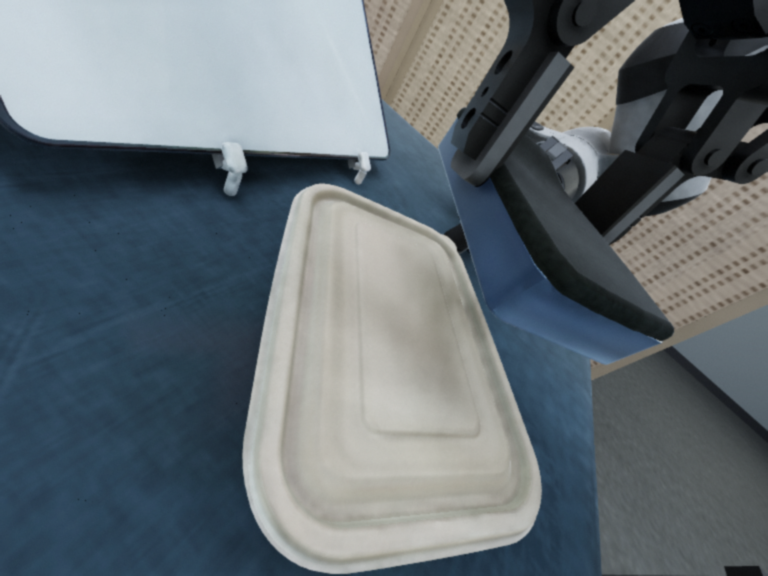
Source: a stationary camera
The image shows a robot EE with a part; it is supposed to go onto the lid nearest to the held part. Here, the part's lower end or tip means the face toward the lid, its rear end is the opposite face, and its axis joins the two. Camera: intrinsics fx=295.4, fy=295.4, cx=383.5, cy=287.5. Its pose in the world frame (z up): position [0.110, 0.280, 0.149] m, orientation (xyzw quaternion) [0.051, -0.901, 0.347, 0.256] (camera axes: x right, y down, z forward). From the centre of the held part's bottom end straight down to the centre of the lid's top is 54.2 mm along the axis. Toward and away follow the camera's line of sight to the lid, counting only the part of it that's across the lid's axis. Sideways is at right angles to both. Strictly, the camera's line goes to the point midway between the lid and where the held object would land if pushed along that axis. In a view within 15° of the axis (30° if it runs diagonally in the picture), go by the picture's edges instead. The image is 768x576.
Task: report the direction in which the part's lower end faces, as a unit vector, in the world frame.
[0.01, -0.01, -1.00]

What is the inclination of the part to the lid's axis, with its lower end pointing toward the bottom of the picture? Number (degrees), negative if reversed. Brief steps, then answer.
Lower end at [503, 231]
20 mm back along its center line: [546, 192]
If it were straight, that would be at [545, 192]
The difference has a component of 1.0 px toward the bottom of the picture
At about 2.79 px/mm, that's 1.0 / 2.79 = 0.4 mm
Its rear end leans asin(0.4 / 20) = 1° that way, so its lower end points toward the top of the picture
Answer: -1

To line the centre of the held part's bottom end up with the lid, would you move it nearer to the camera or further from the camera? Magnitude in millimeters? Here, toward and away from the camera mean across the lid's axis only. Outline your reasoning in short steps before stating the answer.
Lower end at [503, 231], lid at [410, 309]
Gap along the axis ≈ 54.2 mm
Pushed straight on, it lands at [425, 306]
Its miss has a component of 13.0 px further from the camera
Scale that way ≈ 1.19 px/mm
Offset = 13.0 / 1.19 = 10.9 mm
Answer: 10.9 mm nearer

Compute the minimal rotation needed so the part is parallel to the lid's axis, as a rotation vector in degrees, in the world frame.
[1, 1, 0]

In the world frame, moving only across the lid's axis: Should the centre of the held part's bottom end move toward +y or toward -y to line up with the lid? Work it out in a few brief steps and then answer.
Move toward the bottom of the picture ≈ -4.6 mm, along [-0.74, 0.68, 0.00]
Move further from the camera ≈ -10.9 mm, along [-0.68, -0.74, 0.00]
y: -4.6 × 0.68 + -10.9 × -0.74 = 4.9 mm
Answer: +y

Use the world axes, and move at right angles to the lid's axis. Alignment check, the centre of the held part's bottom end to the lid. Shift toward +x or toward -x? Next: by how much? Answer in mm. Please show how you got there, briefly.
Move toward the bottom of the picture ≈ -4.6 mm, along [-0.74, 0.68, 0.00]
Move further from the camera ≈ -10.9 mm, along [-0.68, -0.74, 0.00]
x: -4.6 × -0.74 + -10.9 × -0.68 = 10.8 mm
Answer: 10.8 mm +x

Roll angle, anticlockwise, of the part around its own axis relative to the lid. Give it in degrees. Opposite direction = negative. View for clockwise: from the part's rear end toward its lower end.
-5

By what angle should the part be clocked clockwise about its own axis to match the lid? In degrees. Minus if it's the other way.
-5

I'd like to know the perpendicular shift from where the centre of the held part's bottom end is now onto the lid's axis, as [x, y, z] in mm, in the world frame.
[10.7, 4.9, 0.0]
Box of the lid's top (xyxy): [355, 217, 488, 438]
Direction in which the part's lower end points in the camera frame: [-0.51, 0.59, 0.63]
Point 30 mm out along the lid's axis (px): [448, 270]
